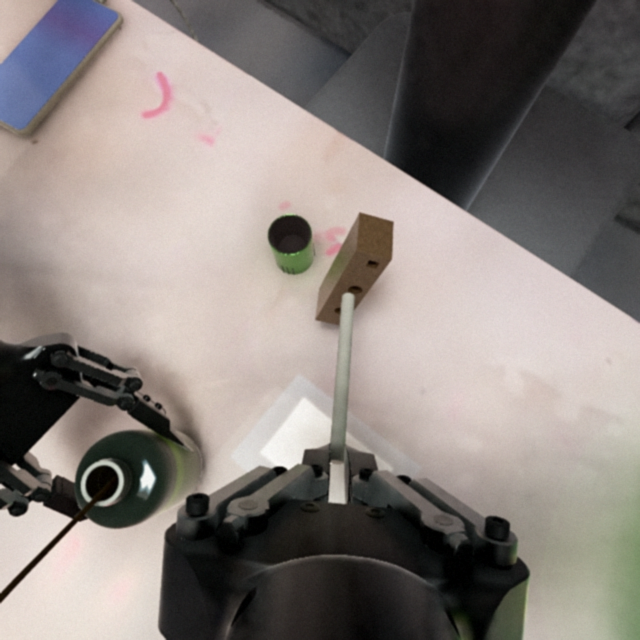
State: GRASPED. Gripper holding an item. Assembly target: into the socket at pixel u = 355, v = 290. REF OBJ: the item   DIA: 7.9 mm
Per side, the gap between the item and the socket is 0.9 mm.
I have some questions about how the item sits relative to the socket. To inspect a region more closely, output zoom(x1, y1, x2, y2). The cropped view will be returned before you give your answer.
zoom(300, 230, 410, 340)
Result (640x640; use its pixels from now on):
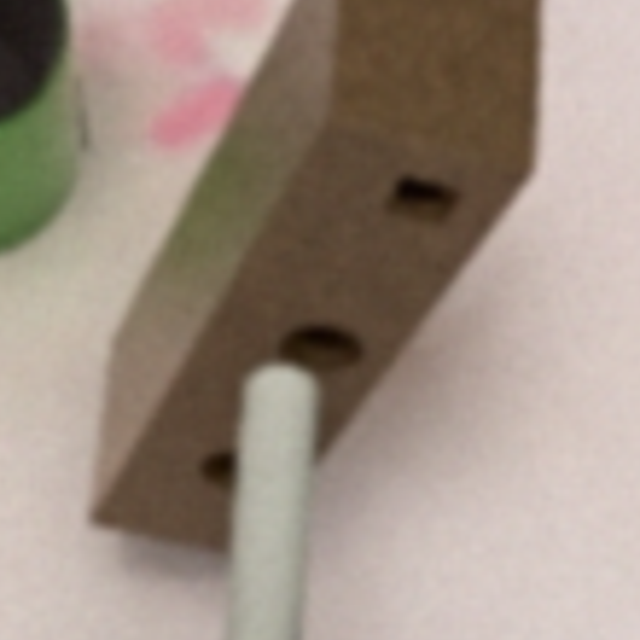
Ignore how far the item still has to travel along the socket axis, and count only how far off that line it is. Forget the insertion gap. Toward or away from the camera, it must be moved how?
Away from the camera
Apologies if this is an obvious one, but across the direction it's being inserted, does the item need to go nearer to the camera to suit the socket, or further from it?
further
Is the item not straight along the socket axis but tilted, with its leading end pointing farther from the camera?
Yes
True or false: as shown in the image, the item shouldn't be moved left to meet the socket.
True
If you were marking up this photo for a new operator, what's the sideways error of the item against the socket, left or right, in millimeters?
Left, 4 mm
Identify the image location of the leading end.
(281, 385)
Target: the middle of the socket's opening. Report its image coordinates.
(321, 349)
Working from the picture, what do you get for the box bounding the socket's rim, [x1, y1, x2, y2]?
[278, 326, 363, 371]
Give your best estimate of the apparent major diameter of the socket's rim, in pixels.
85 px
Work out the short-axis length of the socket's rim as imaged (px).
45 px
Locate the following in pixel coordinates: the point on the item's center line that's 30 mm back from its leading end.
(264, 621)
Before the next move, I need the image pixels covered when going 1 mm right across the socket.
8.7
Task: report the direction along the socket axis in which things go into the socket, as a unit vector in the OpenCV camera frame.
[0.11, -0.88, 0.46]
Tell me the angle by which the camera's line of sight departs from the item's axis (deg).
54°
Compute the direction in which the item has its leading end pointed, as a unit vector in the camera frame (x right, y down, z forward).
[0.09, -0.83, 0.54]
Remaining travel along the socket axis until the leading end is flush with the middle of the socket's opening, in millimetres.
13 mm
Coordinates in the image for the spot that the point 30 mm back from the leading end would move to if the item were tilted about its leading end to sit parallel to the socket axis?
(259, 633)
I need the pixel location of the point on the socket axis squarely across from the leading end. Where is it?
(313, 444)
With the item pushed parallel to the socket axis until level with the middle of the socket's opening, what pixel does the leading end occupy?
(290, 288)
